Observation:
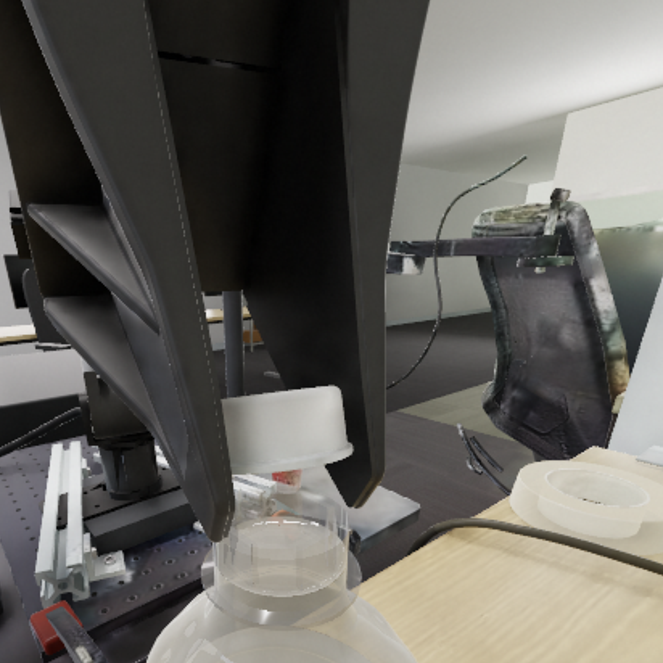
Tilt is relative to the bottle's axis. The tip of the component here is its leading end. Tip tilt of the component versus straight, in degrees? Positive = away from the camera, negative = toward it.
-14.7°
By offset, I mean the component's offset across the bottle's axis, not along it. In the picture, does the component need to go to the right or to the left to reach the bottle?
It needs to go to the right.
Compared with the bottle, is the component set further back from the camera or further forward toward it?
Further back
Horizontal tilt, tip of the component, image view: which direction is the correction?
Left
